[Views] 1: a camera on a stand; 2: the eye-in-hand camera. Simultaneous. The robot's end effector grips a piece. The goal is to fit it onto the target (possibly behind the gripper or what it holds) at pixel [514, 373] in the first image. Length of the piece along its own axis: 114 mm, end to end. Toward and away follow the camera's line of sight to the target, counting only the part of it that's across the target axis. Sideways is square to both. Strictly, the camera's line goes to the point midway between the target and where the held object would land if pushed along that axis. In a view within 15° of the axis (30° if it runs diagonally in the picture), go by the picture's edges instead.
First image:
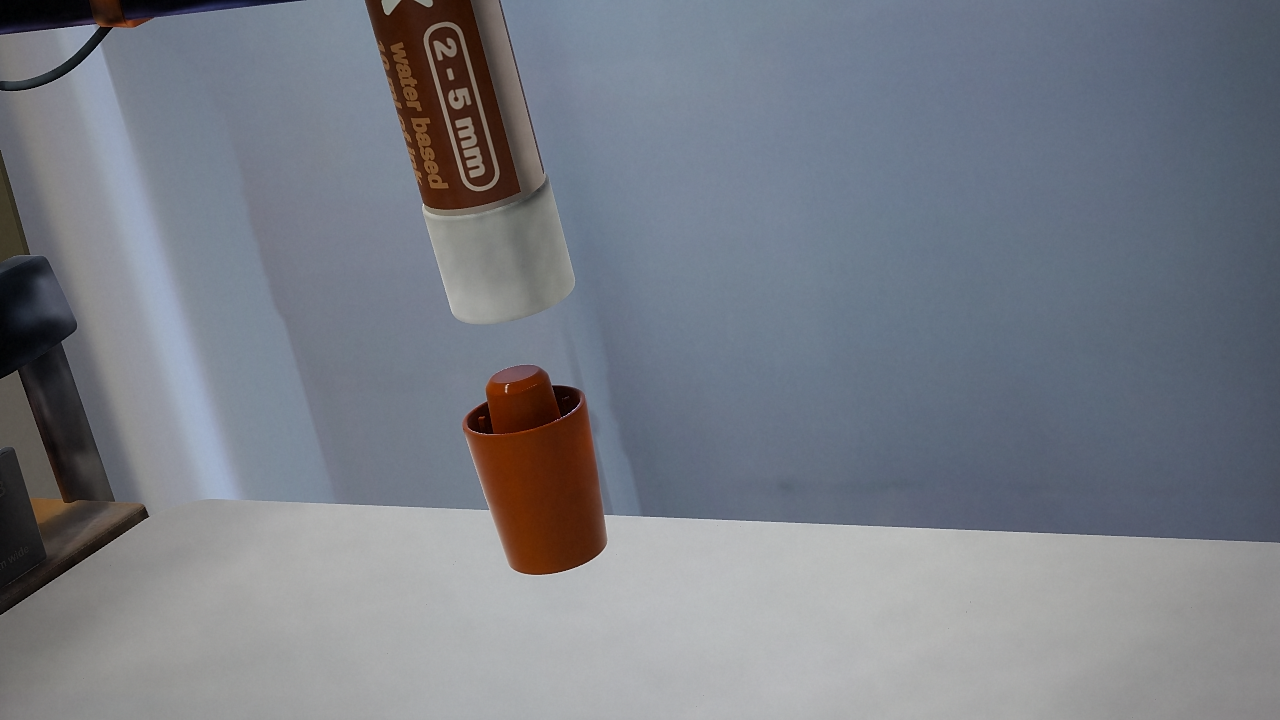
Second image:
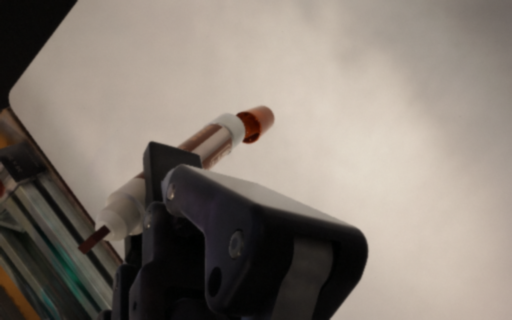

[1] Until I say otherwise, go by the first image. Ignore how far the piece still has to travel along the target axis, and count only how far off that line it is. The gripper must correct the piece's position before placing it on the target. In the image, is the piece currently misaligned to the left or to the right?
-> To the right
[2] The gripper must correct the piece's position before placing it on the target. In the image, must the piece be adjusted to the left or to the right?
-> To the left
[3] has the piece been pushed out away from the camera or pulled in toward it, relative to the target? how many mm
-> pushed out away from the camera, 3 mm
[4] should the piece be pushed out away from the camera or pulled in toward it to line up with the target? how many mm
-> pulled in toward the camera, 3 mm
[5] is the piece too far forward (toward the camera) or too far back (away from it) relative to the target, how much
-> too far back, 3 mm
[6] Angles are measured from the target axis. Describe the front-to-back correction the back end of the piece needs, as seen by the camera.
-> Leaning away from the camera
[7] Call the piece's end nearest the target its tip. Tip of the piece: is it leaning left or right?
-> Right.
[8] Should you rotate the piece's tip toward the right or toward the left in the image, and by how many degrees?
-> Toward the left, 2°
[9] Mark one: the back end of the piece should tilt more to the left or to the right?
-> right
